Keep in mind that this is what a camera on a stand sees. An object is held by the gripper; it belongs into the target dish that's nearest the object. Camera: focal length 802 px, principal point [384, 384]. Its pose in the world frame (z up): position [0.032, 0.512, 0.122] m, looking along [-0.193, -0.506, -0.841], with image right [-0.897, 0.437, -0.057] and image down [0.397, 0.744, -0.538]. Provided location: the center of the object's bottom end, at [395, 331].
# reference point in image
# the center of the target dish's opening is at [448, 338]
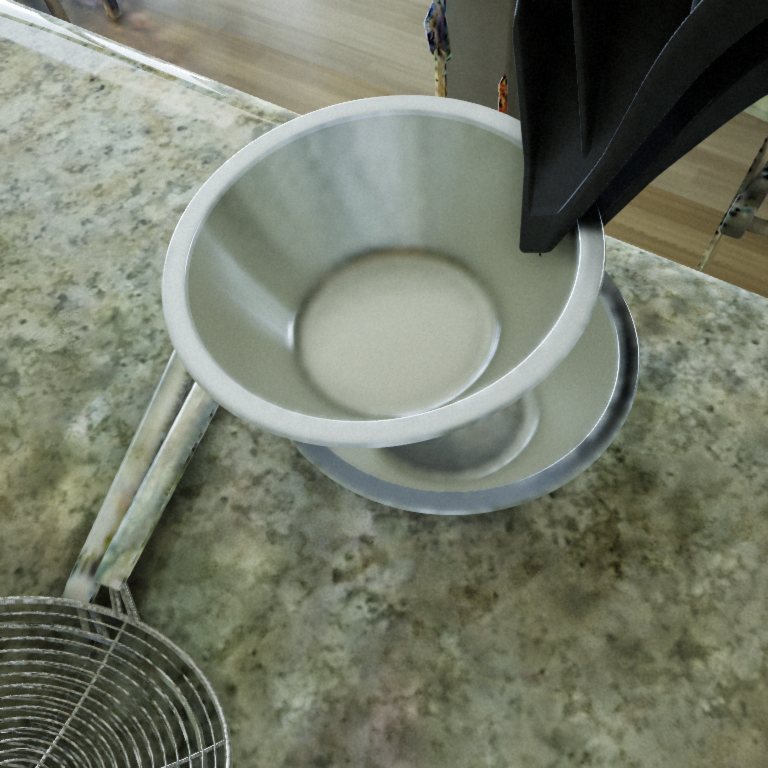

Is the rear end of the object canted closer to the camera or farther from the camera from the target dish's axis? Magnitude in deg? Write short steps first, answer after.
Leading end at [395, 331]
30 mm back along its center line: [384, 281]
If it were straight, that would be at [391, 279]
The difference has a component of 1.7 px closer to the camera
At about 2.3 px/mm, that's 1.7 / 2.3 = 0.7 mm
Its rear end leans asin(0.7 / 30) = 1° that way, so its leading end points farther from the camera
Answer: 1° closer
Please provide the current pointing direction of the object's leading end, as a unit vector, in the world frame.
[-0.08, 0.01, -1.00]
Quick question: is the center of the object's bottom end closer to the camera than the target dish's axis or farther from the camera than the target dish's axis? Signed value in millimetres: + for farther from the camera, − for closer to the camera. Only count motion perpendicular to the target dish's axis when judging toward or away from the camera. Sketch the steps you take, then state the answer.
Leading end at [395, 331], target dish at [448, 338]
Gap along the axis ≈ 8.6 mm
Pushed straight in, it lands at [396, 345]
Its miss has a component of 5.2 px closer to the camera
Scale that way ≈ 2.16 px/mm
Offset = 5.2 / 2.16 = 2.4 mm
Answer: -2.4
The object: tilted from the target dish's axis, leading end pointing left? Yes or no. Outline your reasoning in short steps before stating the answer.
Leading end at [395, 331]
30 mm back along its center line: [384, 281]
If it were straight, that would be at [391, 279]
The difference has a component of 6.9 px left
At about 2.97 px/mm, that's 6.9 / 2.97 = 2.3 mm
Its rear end leans asin(2.3 / 30) = 4° that way, so its leading end points right
Answer: no
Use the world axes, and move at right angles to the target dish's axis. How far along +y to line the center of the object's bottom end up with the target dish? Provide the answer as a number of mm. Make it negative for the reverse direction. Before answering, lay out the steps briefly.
Move right ≈ 19.7 mm, along [-0.90, 0.44, 0.00]
Move farther from the camera ≈ 2.4 mm, along [-0.44, -0.90, 0.00]
y: 19.7 × 0.44 + 2.4 × -0.9 = 6.5 mm
Answer: 6.5
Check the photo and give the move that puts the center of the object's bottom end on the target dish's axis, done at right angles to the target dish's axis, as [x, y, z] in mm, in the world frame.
[-18.8, 6.5, 0.0]
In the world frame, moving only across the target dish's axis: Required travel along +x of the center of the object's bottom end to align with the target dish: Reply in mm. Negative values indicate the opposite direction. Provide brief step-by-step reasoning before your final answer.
Move right ≈ 19.7 mm, along [-0.90, 0.44, 0.00]
Move farther from the camera ≈ 2.4 mm, along [-0.44, -0.90, 0.00]
x: 19.7 × -0.9 + 2.4 × -0.44 = -18.8 mm
Answer: -18.8
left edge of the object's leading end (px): [296, 339]
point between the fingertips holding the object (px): [546, 255]
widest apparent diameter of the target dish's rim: 337 px
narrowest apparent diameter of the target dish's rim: 273 px
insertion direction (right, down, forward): [0.06, 0.54, 0.84]
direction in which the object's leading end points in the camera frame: [0.13, 0.51, 0.85]
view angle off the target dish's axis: 36°
